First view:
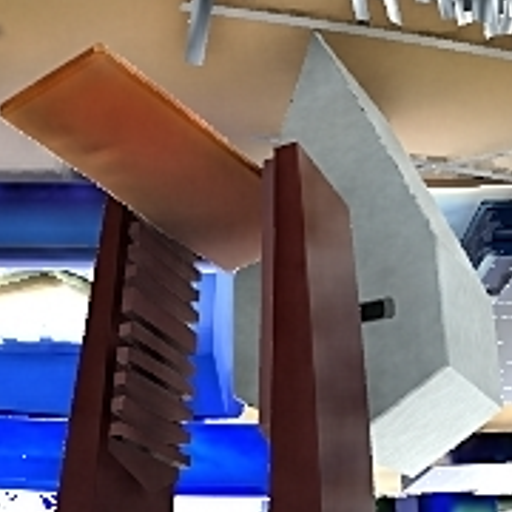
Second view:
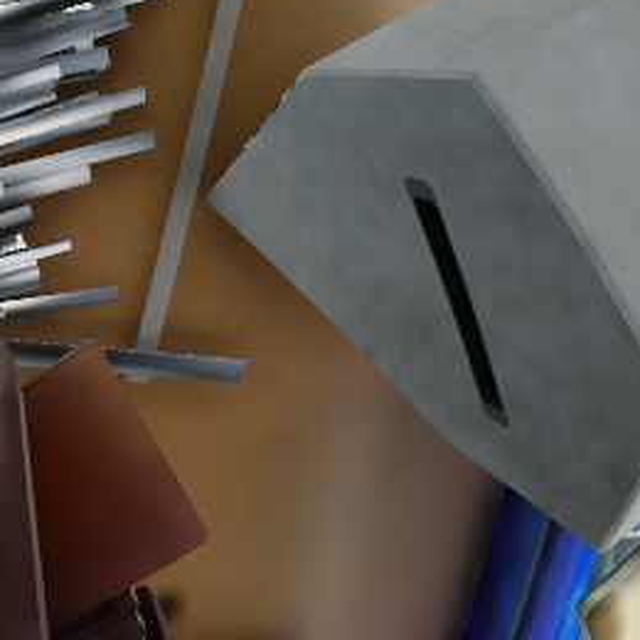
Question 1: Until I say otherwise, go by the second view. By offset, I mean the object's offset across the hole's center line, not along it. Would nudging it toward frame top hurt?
Yes

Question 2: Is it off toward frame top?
Yes

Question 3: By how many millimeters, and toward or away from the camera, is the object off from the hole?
2 mm away from the camera.

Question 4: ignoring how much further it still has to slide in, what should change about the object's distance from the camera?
make it closer

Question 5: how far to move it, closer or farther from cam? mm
closer, 2 mm
